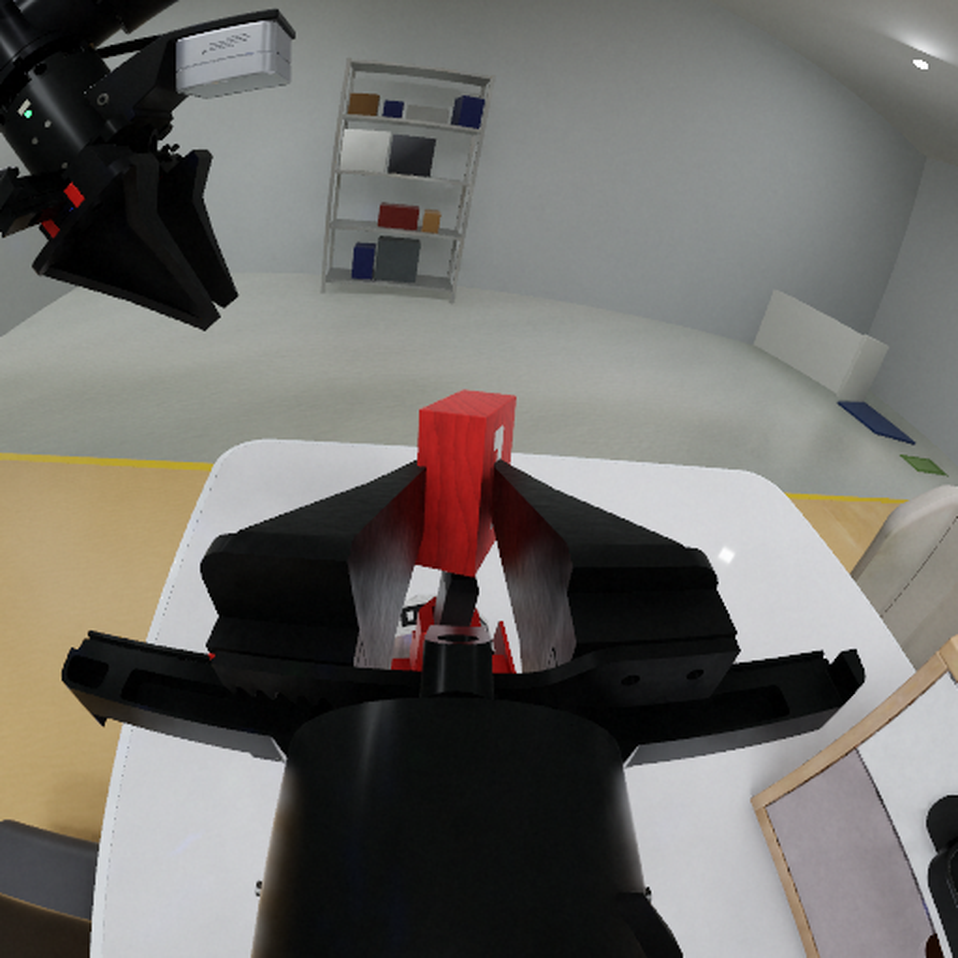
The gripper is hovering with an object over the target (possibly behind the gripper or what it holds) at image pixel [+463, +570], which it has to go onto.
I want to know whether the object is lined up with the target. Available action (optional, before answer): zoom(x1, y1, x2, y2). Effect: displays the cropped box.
zoom(380, 410, 610, 640)
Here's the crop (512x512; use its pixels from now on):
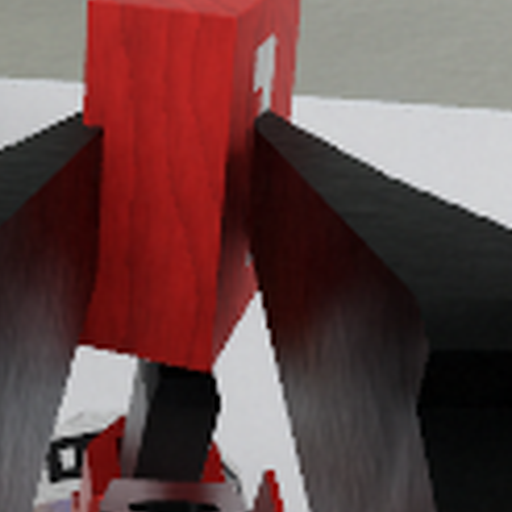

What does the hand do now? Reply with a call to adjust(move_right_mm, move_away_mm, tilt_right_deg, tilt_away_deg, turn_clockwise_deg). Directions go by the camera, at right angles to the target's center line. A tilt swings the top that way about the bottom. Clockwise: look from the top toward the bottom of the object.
adjust(1.8, -0.8, 8, -16, -23)

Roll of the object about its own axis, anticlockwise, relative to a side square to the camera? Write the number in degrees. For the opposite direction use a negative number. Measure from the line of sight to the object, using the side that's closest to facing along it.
-15.7

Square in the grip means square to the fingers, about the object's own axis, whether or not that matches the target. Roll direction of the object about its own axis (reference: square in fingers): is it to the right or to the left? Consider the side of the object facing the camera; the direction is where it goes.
left

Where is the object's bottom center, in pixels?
(186, 298)

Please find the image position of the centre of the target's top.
(185, 357)

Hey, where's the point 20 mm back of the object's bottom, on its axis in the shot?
(194, 174)

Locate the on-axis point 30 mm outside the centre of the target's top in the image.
(218, 212)

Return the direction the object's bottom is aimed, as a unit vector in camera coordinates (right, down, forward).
[-0.07, 0.94, 0.33]

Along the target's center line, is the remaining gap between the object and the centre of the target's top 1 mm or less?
no

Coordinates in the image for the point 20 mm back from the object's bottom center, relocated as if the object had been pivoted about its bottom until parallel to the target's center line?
(208, 195)

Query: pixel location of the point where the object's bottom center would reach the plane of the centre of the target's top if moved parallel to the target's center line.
(175, 351)

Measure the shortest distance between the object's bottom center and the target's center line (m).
0.0020 m
